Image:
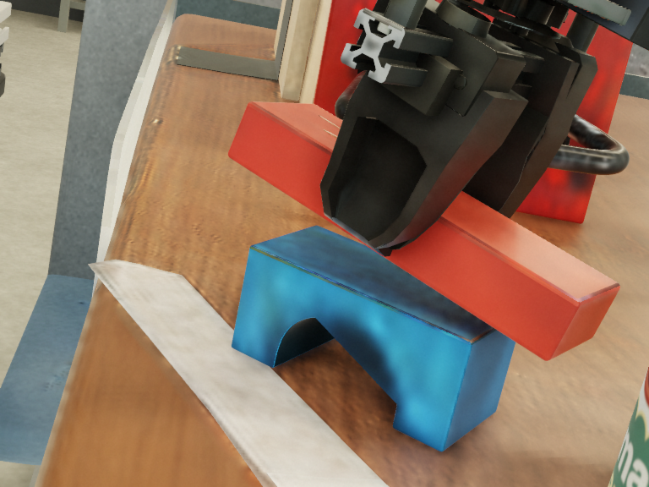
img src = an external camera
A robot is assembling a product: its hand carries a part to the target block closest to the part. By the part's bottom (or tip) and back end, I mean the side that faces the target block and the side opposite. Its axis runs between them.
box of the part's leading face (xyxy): [224, 153, 592, 364]
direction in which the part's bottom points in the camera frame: [-0.39, 0.86, 0.33]
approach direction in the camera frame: [-0.20, 0.92, 0.34]

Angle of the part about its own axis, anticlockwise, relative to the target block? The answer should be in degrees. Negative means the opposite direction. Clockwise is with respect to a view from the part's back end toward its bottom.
-1
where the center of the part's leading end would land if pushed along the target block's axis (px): [394, 285]
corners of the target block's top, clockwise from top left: [247, 244], [316, 223], [527, 310], [472, 343]
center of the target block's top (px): [386, 277]

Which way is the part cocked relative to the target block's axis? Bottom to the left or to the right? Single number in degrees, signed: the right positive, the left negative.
-11
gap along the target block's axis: 10 mm

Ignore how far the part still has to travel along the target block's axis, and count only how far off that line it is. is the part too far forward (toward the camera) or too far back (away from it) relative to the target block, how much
too far forward, 4 mm

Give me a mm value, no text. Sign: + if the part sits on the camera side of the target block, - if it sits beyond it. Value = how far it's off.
4
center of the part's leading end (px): [403, 245]
